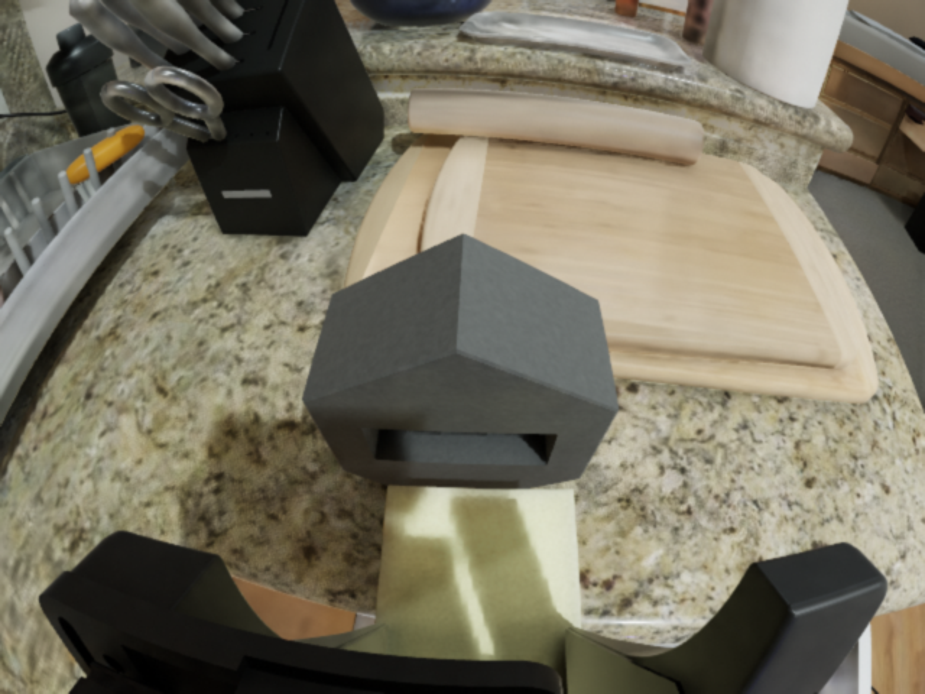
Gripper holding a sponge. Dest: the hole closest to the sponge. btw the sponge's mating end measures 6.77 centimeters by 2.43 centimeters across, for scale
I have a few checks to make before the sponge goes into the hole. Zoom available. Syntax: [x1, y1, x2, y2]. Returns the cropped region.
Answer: [370, 304, 760, 694]
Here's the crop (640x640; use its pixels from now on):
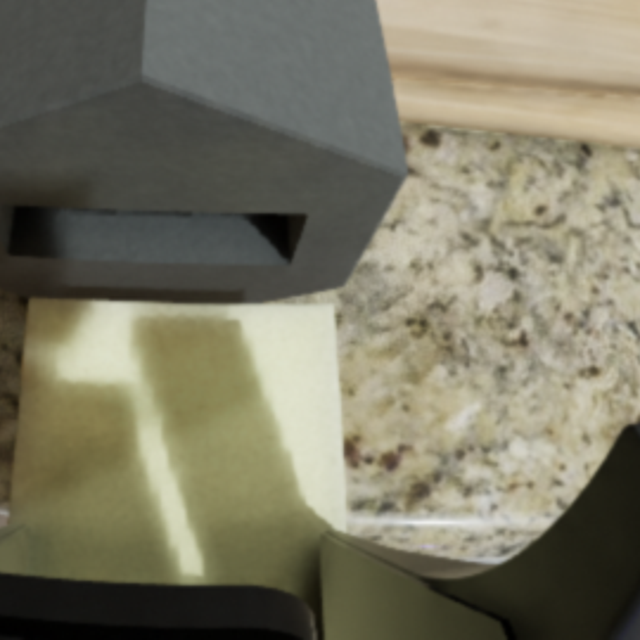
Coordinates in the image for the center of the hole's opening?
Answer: (146, 238)
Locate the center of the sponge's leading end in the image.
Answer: (180, 318)
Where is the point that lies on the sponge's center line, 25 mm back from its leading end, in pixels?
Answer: (178, 423)
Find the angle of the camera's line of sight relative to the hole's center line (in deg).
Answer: 65.1
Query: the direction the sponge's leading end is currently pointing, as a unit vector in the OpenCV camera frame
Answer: [0.04, -0.79, 0.61]
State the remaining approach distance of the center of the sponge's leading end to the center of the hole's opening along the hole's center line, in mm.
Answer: 18 mm
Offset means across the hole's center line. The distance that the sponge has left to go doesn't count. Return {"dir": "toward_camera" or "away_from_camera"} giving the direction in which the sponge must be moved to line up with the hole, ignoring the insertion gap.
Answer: {"dir": "toward_camera"}
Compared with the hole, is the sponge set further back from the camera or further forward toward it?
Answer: Further back
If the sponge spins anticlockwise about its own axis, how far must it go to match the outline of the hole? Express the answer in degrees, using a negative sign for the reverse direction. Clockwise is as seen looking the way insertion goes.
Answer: 0.1
